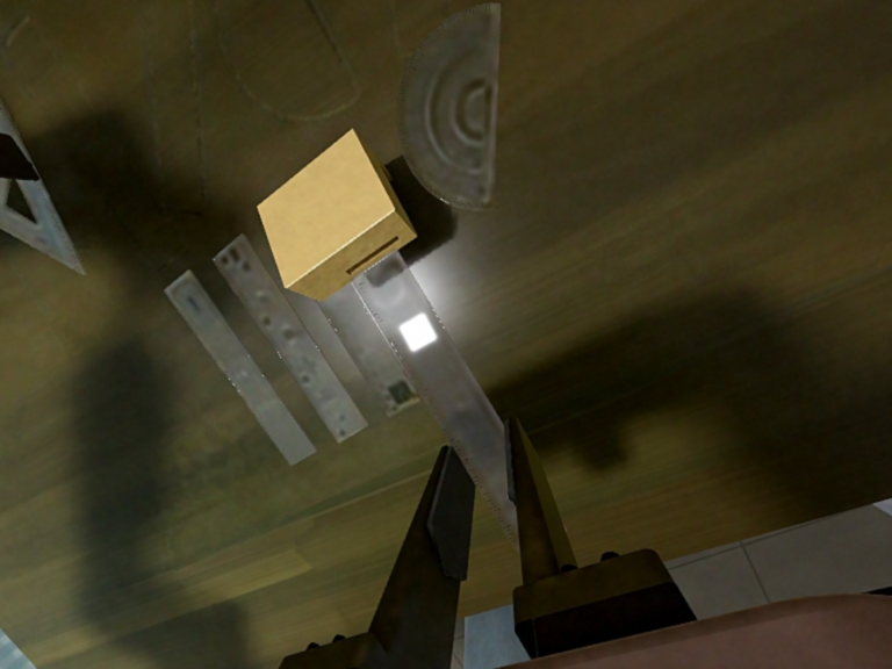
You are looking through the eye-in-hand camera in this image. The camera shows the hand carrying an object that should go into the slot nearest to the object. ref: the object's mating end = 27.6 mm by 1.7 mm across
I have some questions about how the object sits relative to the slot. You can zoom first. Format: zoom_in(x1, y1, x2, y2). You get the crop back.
zoom_in(290, 150, 580, 440)
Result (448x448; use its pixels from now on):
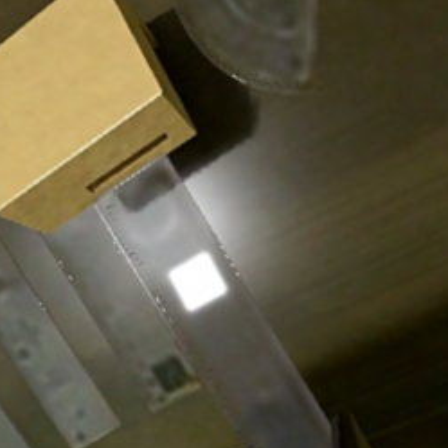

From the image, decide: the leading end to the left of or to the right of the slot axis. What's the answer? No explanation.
left

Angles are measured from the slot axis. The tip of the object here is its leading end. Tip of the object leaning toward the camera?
Yes

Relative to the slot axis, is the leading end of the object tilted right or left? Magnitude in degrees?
left, 6.4 degrees

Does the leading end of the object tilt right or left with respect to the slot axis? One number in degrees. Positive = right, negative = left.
-6.4

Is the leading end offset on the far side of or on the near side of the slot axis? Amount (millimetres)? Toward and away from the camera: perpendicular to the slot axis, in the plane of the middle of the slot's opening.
far side, 1 mm
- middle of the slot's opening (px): [128, 164]
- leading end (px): [127, 175]
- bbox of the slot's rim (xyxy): [84, 132, 172, 193]
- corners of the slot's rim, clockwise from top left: [84, 188], [164, 132], [172, 139], [94, 193]
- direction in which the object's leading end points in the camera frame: [-0.52, -0.86, -0.04]
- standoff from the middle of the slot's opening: 3 mm
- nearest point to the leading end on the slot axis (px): [132, 172]
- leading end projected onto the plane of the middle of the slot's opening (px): [123, 167]
